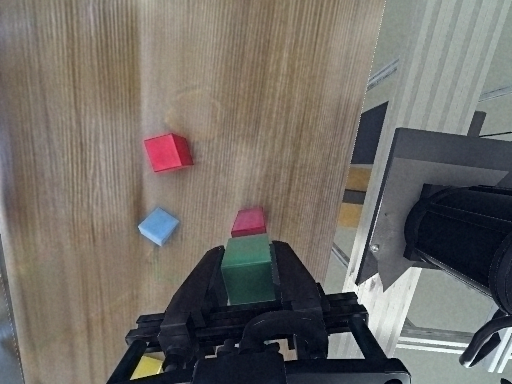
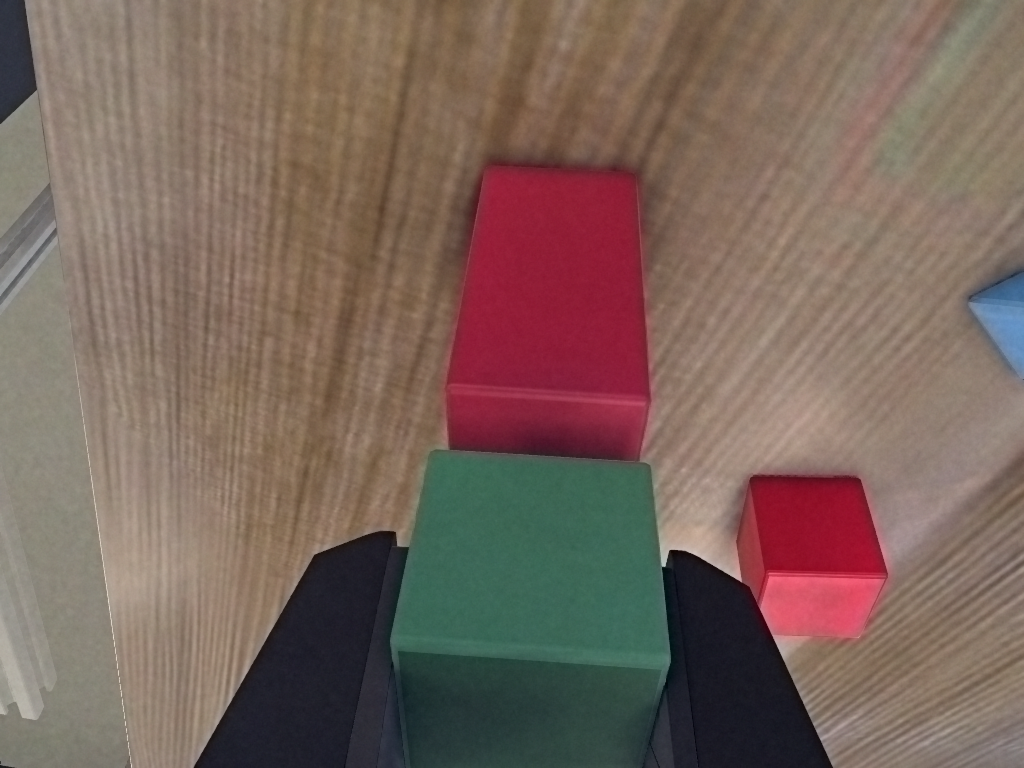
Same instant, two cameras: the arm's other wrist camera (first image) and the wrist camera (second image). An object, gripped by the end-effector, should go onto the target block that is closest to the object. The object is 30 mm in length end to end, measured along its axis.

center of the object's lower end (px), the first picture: (250, 251)
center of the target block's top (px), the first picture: (250, 245)
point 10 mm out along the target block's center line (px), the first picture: (250, 252)
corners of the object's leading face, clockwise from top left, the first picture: (228, 237), (267, 232), (272, 265), (235, 270)
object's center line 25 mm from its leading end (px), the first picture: (249, 278)
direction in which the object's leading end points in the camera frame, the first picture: [-0.01, -0.29, 0.96]
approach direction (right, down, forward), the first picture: [0.00, -0.18, 0.98]
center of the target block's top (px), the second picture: (543, 462)
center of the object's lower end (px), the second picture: (535, 526)
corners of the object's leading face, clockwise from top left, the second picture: (428, 444), (652, 458), (626, 597), (436, 584)
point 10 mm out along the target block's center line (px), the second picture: (539, 516)
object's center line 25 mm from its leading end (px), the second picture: (526, 688)
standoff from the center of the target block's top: 11 mm
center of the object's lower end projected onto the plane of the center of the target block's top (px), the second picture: (539, 465)
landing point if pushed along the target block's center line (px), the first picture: (251, 244)
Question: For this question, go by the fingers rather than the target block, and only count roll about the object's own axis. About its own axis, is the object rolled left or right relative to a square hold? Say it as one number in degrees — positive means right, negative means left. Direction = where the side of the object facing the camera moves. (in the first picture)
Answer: -1
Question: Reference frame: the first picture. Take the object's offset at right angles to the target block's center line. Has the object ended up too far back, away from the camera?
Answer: No
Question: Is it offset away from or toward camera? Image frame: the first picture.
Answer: Toward
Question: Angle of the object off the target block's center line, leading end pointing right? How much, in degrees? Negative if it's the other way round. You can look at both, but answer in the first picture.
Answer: -1
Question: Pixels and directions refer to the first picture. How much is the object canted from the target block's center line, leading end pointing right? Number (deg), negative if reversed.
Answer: -1
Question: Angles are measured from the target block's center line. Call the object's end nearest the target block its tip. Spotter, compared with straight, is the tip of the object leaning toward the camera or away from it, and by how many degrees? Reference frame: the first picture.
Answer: Toward the camera, 6°
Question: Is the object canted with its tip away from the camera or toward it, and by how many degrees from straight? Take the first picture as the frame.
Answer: Tip toward the camera, 6°
